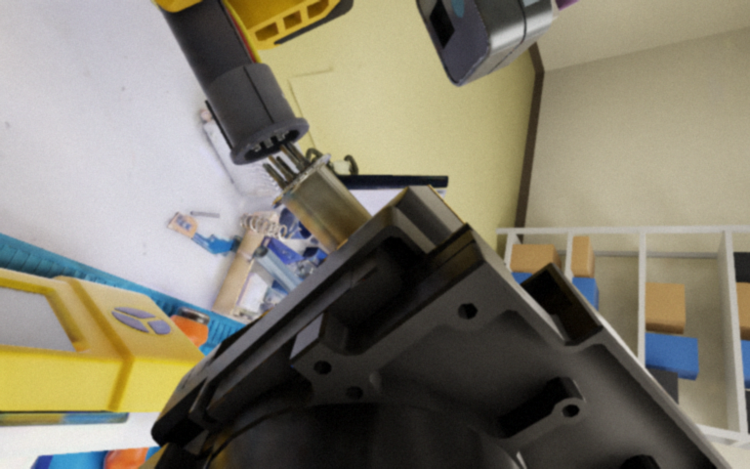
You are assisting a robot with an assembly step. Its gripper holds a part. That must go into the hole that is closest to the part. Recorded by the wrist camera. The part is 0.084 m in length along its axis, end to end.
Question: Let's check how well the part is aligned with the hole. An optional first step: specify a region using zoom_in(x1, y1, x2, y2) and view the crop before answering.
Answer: zoom_in(180, 90, 400, 310)
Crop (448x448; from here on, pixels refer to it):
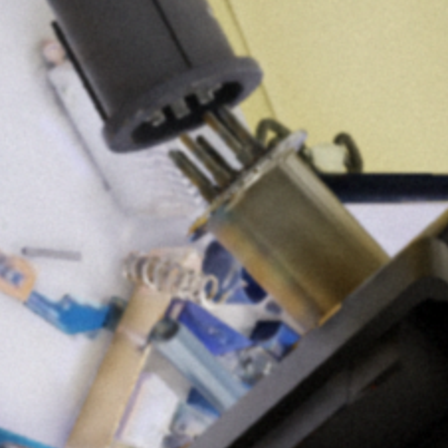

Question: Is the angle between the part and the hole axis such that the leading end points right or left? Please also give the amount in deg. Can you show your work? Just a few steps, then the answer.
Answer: Leading end at [195, 130]
30 mm back along its center line: [311, 254]
If it were straight, that would be at [274, 280]
The difference has a component of 44.8 px right
At about 5.56 px/mm, that's 44.8 / 5.56 = 8.1 mm
Its tail end leans asin(8.1 / 30) = 16° that way, so its leading end points left
=> left, 16°

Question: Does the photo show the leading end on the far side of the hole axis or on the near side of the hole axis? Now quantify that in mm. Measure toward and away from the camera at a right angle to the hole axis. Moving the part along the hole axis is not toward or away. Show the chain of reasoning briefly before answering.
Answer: Leading end at [195, 130], hole at [187, 113]
Gap along the axis ≈ 2.7 mm
Pushed straight in, it lands at [187, 116]
Its miss has a component of 3.1 px to the far side
Scale that way ≈ 1.34 px/mm
Offset = 3.1 / 1.34 = 2.3 mm
=> far side, 2.3 mm
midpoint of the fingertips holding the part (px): [408, 345]
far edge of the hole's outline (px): [193, 125]
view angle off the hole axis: 77°
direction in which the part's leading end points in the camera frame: [-0.67, -0.73, -0.12]
